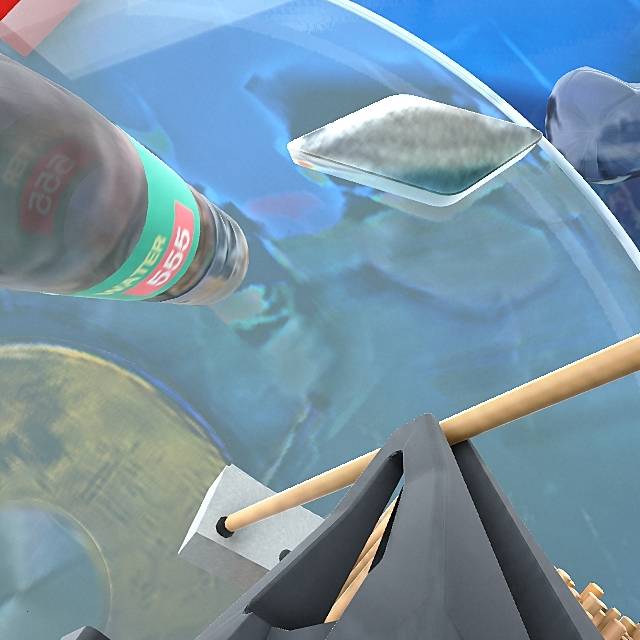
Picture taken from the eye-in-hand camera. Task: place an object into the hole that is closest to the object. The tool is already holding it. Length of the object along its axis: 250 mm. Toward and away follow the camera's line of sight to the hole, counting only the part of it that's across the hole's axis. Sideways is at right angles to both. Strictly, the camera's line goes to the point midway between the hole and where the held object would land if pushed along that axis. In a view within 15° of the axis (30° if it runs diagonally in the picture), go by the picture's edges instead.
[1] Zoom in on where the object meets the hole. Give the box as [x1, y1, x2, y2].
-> [180, 460, 280, 560]
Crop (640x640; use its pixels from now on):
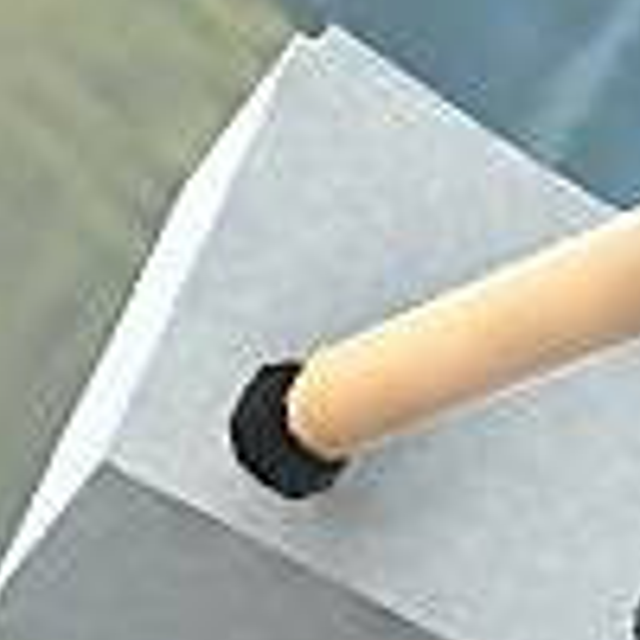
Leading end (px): (329, 405)
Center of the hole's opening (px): (293, 428)
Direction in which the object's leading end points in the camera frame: [-0.58, 0.51, 0.64]
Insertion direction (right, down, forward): [-0.51, 0.71, 0.48]
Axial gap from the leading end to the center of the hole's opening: 2.5 mm
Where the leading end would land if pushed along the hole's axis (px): (315, 421)
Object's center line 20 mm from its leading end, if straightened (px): (441, 277)
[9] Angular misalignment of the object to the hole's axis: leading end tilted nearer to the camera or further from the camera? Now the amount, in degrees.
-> Further, 10 degrees
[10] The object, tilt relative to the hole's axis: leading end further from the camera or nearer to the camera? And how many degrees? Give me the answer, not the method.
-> Further, 10 degrees
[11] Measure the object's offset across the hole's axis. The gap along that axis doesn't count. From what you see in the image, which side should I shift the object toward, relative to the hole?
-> The left
